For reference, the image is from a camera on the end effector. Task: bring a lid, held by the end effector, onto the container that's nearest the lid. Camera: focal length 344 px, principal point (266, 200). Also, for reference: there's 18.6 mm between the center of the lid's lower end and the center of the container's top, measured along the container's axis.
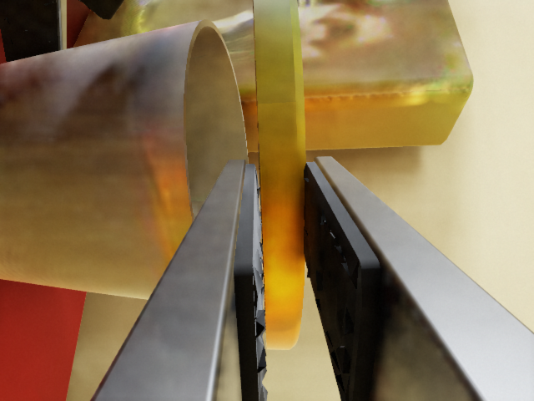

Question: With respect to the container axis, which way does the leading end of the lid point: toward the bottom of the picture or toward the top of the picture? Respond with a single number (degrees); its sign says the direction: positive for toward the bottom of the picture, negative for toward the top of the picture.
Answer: +1
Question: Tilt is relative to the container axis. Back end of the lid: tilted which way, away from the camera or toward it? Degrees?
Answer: Away from the camera, 9°
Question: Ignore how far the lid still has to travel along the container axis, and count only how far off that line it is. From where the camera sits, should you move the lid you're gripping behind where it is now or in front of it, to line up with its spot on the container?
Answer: Behind
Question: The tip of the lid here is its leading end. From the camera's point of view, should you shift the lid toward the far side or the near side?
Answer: The far side
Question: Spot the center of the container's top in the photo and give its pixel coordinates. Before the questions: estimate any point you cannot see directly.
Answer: (229, 179)
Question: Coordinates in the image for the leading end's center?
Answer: (259, 179)
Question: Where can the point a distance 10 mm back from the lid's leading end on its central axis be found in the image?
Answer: (285, 178)
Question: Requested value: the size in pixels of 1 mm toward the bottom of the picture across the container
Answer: 2.1
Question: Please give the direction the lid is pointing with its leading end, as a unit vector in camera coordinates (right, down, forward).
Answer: [-1.00, 0.04, -0.02]
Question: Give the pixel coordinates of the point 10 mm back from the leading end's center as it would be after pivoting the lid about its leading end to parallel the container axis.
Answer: (285, 178)
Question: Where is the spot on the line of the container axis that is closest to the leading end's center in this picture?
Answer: (268, 178)
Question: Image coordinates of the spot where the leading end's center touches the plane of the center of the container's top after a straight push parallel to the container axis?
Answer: (213, 180)
